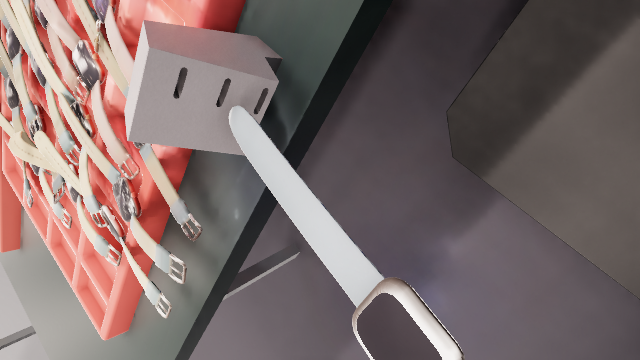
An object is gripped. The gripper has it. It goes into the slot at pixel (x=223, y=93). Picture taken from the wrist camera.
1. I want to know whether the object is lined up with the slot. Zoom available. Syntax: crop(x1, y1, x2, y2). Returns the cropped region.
crop(160, 50, 300, 190)
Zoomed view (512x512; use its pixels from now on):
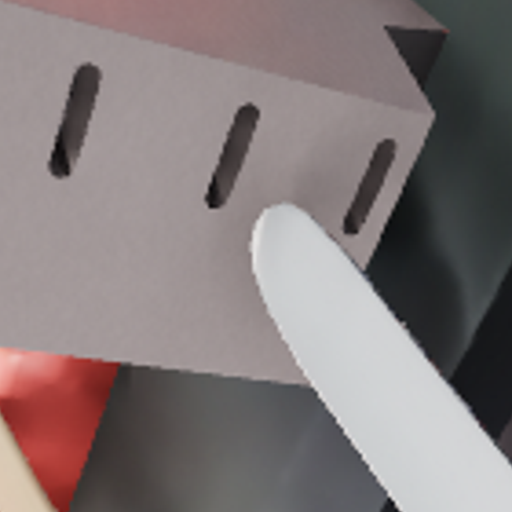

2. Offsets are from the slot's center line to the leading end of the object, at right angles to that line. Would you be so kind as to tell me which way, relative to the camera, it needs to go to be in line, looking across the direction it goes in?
Toward the camera

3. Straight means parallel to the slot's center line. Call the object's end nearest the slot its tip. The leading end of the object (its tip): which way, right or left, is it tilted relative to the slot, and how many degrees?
Left, 10°

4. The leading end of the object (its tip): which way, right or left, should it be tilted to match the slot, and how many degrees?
Right, 10°

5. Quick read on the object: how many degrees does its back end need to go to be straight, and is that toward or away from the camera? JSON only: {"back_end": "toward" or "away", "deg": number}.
{"back_end": "toward", "deg": 5}

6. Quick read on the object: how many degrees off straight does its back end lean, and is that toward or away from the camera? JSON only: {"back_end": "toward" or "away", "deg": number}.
{"back_end": "away", "deg": 5}
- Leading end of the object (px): [261, 224]
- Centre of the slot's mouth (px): [232, 157]
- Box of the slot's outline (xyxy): [205, 103, 258, 209]
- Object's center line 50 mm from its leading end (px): [410, 425]
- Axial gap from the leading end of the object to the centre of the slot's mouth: 6.8 mm
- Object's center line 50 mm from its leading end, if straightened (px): [346, 434]
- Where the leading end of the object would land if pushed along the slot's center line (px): [252, 200]
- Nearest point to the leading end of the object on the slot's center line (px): [242, 181]
